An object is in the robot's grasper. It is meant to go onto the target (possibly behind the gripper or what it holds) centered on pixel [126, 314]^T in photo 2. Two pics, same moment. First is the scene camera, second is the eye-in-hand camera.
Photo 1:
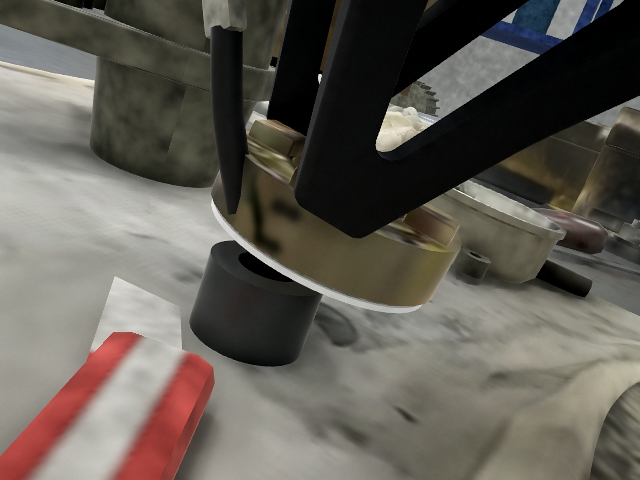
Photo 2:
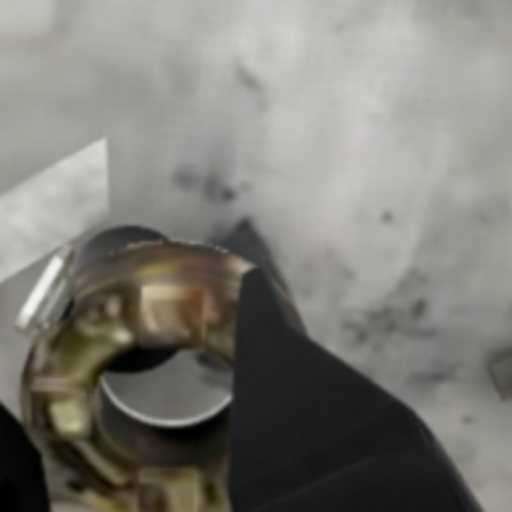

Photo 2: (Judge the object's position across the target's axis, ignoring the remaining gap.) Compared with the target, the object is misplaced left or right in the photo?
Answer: Right

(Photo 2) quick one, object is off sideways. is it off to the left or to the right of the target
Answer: to the right

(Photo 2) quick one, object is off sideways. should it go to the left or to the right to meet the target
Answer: to the left

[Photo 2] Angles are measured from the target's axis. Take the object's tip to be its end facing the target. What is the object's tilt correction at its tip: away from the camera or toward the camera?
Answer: The tip needs 6.4° away from the camera.

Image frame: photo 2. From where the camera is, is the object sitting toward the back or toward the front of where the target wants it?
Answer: back
